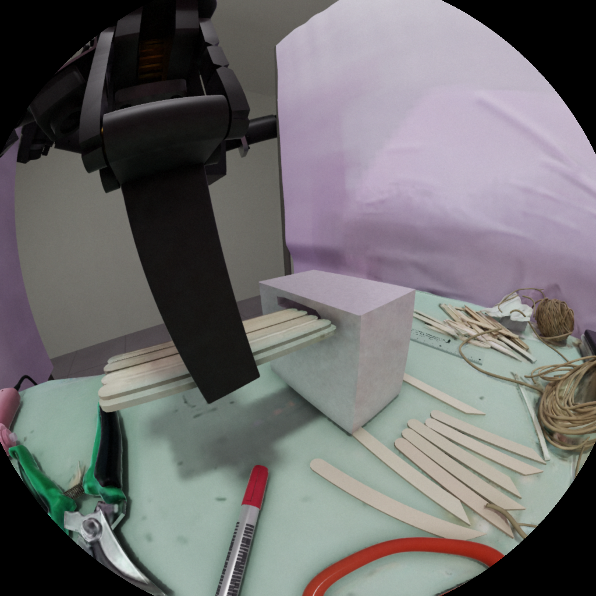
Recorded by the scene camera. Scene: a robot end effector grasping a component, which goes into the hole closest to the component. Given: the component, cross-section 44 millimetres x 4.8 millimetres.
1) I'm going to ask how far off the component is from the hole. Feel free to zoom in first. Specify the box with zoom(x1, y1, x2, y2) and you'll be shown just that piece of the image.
zoom(40, 190, 410, 560)
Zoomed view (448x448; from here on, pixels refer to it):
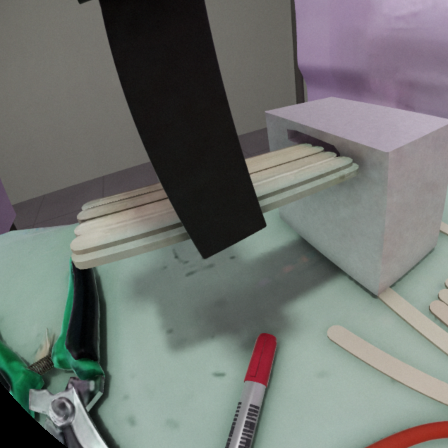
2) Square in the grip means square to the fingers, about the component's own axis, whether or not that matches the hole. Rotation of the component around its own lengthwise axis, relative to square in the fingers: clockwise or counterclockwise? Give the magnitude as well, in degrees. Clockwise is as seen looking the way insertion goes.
Counterclockwise, 3 degrees
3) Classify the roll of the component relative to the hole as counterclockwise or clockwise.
Counterclockwise
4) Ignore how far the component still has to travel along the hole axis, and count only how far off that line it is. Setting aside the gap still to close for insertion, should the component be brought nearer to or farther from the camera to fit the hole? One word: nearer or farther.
farther
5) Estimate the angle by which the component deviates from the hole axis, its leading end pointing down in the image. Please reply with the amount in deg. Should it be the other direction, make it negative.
1
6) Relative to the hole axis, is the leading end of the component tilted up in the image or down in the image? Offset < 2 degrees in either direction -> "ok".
ok
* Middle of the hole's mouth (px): (310, 142)
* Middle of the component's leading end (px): (331, 154)
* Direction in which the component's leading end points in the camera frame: [0.81, -0.21, 0.55]
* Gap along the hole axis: 1.5 mm
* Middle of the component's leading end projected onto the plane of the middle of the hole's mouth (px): (333, 153)
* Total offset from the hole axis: 18.9 mm
